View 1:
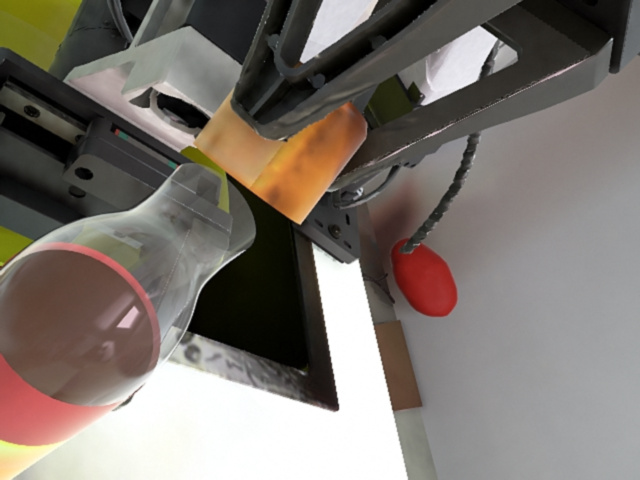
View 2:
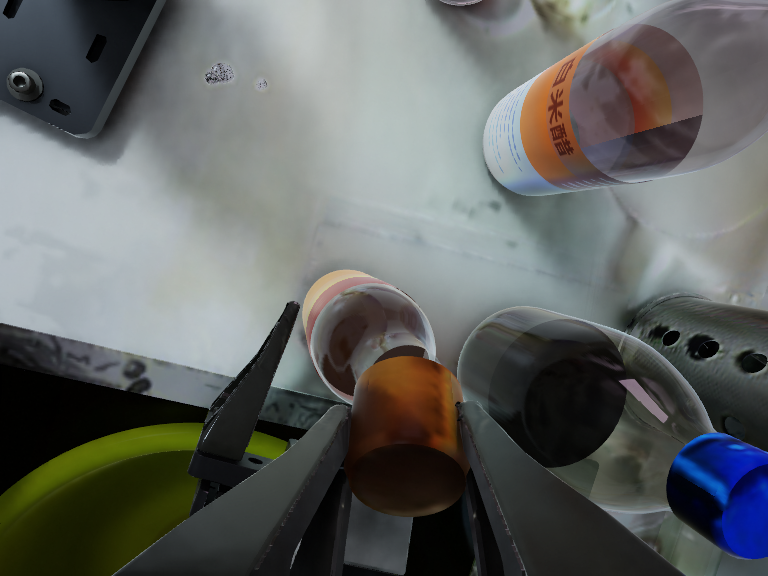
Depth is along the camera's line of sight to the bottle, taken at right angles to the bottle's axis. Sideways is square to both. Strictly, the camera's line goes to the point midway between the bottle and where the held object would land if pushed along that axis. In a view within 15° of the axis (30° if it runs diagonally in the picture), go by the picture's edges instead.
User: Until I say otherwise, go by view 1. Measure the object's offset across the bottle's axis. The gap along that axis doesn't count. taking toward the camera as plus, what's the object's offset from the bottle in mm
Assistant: -2 mm
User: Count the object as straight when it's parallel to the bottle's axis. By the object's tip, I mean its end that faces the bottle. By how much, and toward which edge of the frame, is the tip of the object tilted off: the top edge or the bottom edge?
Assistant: 12° toward the bottom edge
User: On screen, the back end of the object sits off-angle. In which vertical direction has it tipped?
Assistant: Up
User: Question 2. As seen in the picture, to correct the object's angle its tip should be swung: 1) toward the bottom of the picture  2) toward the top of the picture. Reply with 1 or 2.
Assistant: 2
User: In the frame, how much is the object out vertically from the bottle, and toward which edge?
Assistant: 1 mm, toward the bottom edge
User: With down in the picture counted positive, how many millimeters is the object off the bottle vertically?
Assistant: 1 mm
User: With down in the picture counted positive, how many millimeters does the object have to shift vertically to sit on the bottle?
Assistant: -1 mm
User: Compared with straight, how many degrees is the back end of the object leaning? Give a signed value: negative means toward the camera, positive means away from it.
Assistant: +28°
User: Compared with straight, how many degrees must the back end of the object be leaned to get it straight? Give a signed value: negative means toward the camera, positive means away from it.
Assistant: -28°
